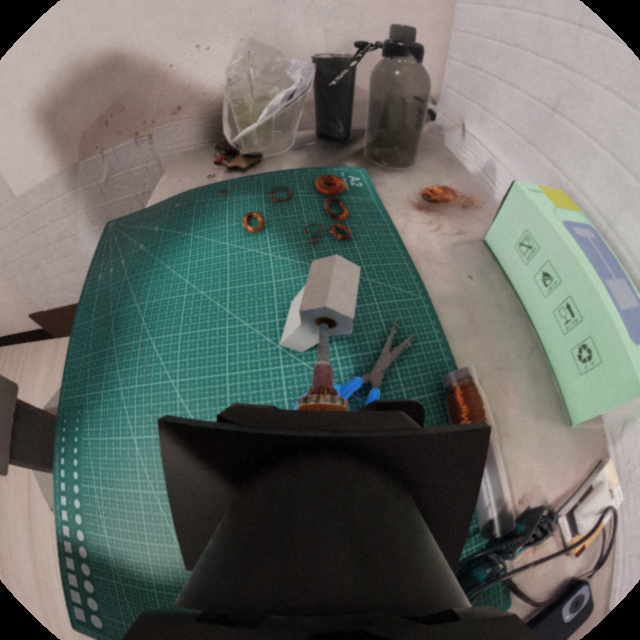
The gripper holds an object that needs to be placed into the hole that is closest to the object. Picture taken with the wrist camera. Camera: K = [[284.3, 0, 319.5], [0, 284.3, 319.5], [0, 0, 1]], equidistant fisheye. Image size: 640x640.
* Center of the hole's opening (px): (326, 323)
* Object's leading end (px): (323, 324)
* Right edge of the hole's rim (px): (335, 324)
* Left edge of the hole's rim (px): (316, 321)
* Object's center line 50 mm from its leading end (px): (322, 394)
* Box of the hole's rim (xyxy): [316, 317, 335, 327]
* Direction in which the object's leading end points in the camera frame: [0.02, -0.87, 0.50]
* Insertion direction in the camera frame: [0.18, -0.85, 0.50]
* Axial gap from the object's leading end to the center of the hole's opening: 5.1 mm
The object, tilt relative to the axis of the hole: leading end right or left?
Left
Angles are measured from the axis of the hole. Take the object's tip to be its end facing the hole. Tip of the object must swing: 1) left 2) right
2
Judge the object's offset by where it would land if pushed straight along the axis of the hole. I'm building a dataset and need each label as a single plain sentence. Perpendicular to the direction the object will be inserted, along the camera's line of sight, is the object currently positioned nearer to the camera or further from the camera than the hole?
It is positioned nearer to the camera.
